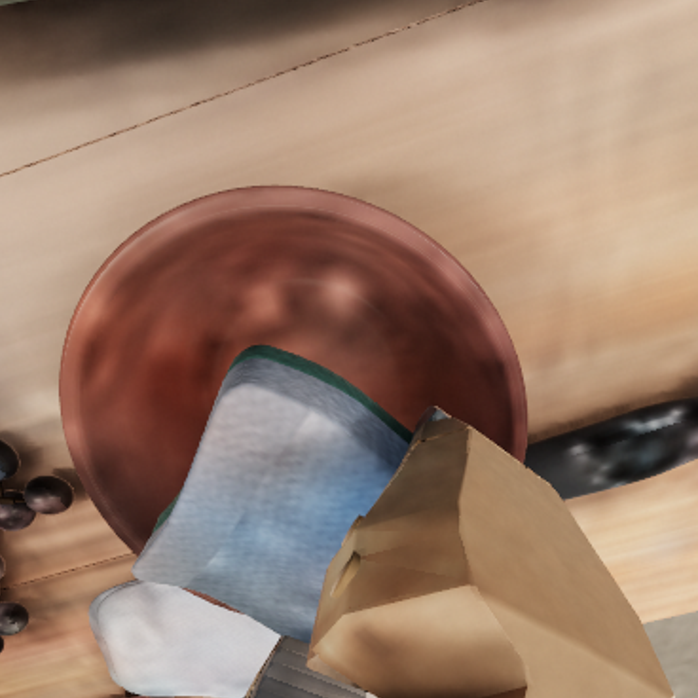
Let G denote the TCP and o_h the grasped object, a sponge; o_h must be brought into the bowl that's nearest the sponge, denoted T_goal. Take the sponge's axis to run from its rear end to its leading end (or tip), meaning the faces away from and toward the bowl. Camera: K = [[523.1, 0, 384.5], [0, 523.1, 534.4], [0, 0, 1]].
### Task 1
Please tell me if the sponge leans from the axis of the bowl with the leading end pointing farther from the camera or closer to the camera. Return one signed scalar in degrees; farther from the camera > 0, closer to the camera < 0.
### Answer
-1
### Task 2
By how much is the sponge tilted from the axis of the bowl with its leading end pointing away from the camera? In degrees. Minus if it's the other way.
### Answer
-1
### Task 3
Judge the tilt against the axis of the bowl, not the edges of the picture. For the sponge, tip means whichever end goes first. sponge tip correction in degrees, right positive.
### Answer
2
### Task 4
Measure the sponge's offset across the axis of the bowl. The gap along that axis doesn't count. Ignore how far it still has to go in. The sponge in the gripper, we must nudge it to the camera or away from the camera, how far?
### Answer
To the camera, 11 mm.
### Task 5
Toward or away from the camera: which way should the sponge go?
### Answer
Toward the camera
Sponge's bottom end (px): (377, 518)
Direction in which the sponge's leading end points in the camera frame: [-0.08, -0.61, 0.79]
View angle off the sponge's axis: 36°
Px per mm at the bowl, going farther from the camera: 2.7
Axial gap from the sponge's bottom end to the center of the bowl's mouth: 15 mm
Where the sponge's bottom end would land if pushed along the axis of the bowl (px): (375, 493)
